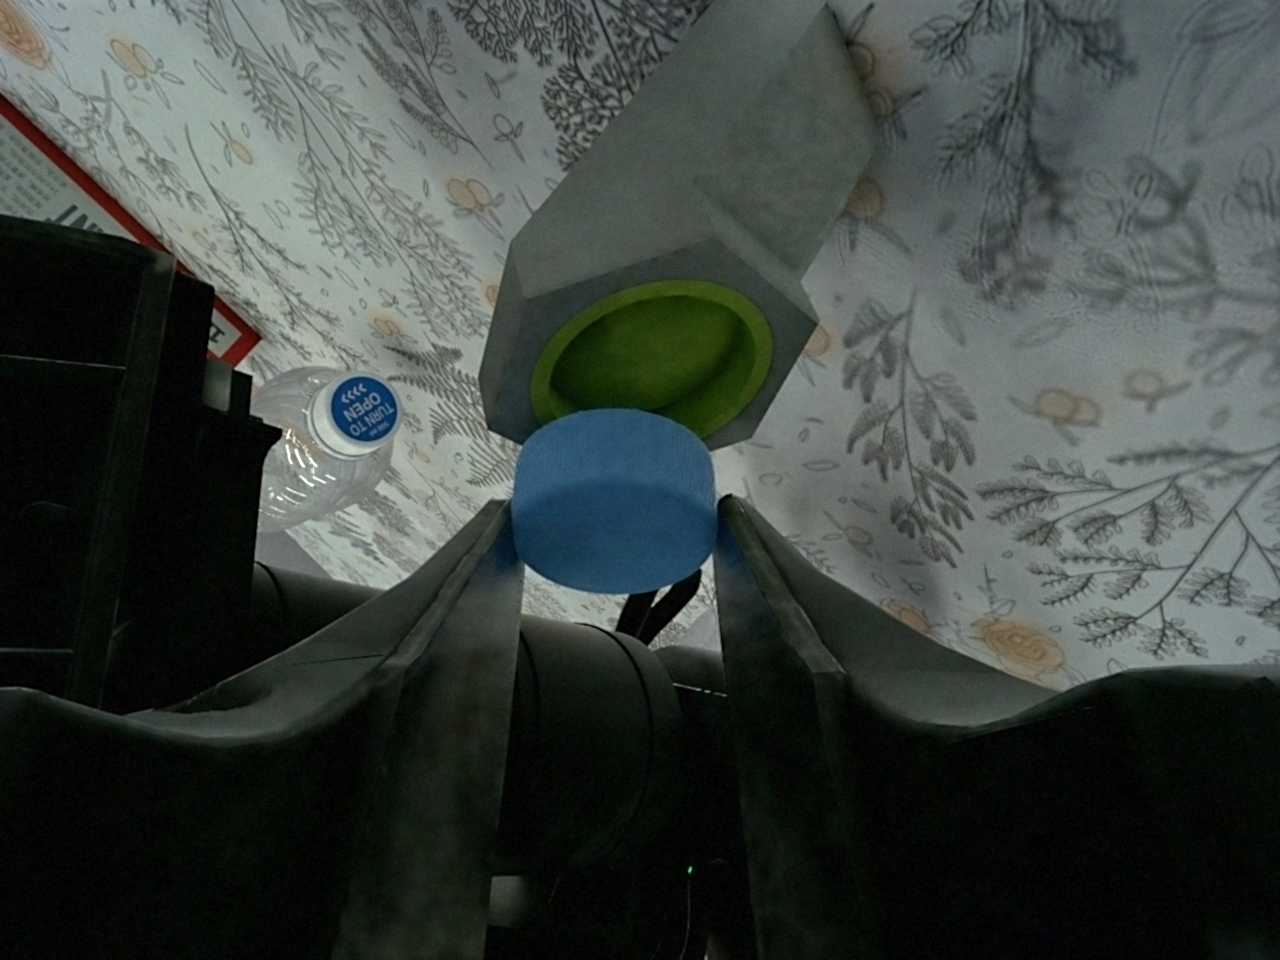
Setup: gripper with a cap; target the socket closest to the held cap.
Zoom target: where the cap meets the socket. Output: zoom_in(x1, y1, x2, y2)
zoom_in(280, 130, 870, 720)
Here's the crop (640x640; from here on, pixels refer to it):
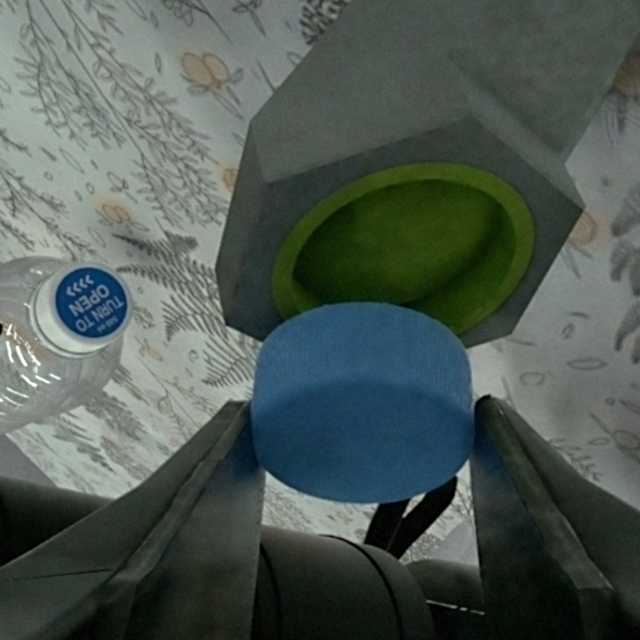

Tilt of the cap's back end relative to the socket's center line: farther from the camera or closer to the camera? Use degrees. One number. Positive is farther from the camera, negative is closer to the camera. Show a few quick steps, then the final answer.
Leading end at [363, 373]
10 mm back along its center line: [362, 427]
If it were straight, that would be at [378, 426]
The difference has a component of 2.3 px closer to the camera
At about 3.82 px/mm, that's 2.3 / 3.82 = 0.6 mm
Its back end leans asin(0.6 / 10) = 3° that way, so its leading end points farther from the camera
Final answer: -3

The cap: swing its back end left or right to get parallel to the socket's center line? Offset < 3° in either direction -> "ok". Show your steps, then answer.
Leading end at [363, 373]
10 mm back along its center line: [362, 427]
If it were straight, that would be at [378, 426]
The difference has a component of 15.3 px left
At about 6.89 px/mm, that's 15.3 / 6.89 = 2.2 mm
Its back end leans asin(2.2 / 10) = 13° that way, so its leading end points right
Final answer: Right

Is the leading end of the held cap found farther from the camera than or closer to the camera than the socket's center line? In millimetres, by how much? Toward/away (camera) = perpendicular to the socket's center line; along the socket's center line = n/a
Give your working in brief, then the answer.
Leading end at [363, 373], socket at [405, 269]
Gap along the axis ≈ 11.5 mm
Pushed straight in, it lands at [347, 316]
Its miss has a component of 28.1 px farther from the camera
Scale that way ≈ 4.23 px/mm
Offset = 28.1 / 4.23 = 6.6 mm
Final answer: Farther, 6.6 mm

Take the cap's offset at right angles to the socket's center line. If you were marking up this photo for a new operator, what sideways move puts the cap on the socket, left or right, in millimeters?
Right, 10.8 mm

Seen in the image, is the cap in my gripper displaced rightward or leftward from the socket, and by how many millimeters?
Leftward, 10.8 mm
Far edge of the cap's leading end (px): [383, 433]
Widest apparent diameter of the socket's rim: 231 px
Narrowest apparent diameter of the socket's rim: 155 px
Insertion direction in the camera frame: [-0.23, -0.78, 0.58]
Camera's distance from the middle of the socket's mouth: 15.2 cm
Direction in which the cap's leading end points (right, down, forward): [0.00, -0.79, 0.62]
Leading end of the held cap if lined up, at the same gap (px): [424, 325]
